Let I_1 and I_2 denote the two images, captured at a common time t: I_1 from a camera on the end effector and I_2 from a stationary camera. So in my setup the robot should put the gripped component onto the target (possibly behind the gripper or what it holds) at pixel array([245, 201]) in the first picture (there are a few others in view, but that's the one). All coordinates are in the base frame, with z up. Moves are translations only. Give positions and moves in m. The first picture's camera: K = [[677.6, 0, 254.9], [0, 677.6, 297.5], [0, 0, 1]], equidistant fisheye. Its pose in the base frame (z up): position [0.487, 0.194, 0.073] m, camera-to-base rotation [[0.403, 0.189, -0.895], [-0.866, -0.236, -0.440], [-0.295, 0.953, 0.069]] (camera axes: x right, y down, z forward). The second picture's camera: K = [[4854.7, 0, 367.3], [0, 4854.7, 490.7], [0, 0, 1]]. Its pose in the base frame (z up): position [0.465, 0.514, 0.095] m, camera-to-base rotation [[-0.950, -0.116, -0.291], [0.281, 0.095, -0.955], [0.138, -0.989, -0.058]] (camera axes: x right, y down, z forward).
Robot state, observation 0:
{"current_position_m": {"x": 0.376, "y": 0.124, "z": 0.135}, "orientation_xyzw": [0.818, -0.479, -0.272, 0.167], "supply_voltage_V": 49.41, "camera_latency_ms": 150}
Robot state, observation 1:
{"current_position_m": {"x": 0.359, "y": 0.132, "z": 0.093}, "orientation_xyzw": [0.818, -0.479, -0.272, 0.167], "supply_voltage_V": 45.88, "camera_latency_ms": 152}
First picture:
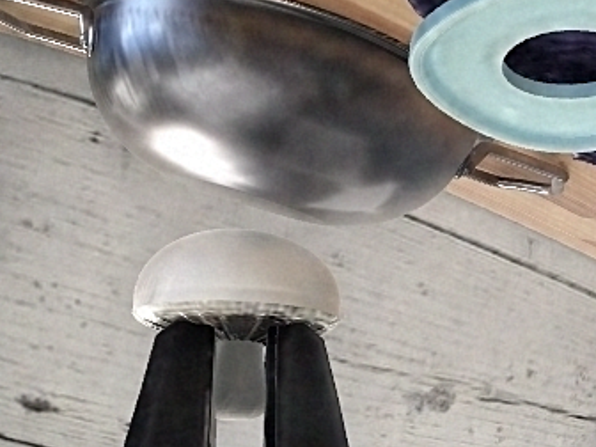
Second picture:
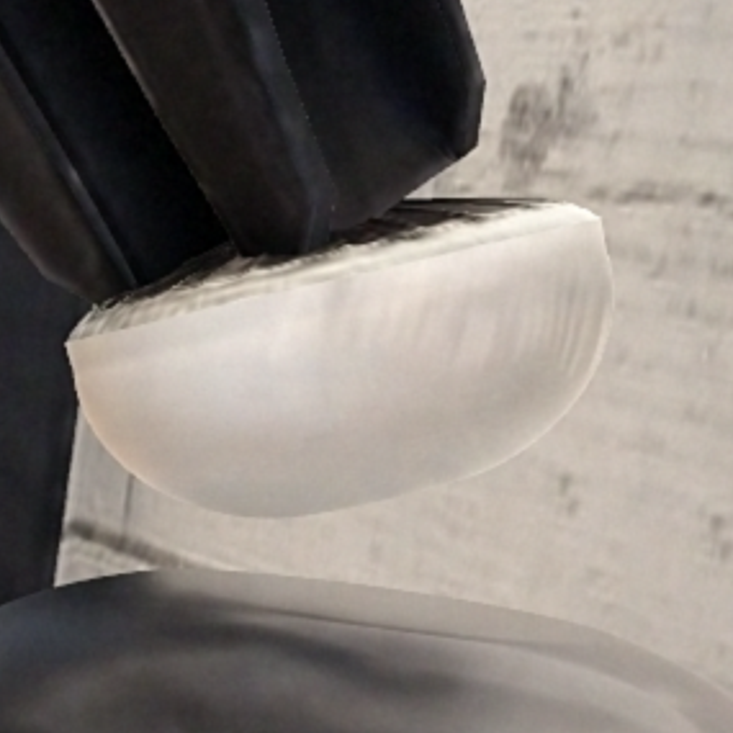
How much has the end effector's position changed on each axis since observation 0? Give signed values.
{"x": -0.017, "y": 0.008, "z": -0.042}
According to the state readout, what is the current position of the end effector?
{"x": 0.359, "y": 0.132, "z": 0.093}
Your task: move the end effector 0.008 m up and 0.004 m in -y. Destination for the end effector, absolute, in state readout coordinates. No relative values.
{"x": 0.359, "y": 0.128, "z": 0.101}
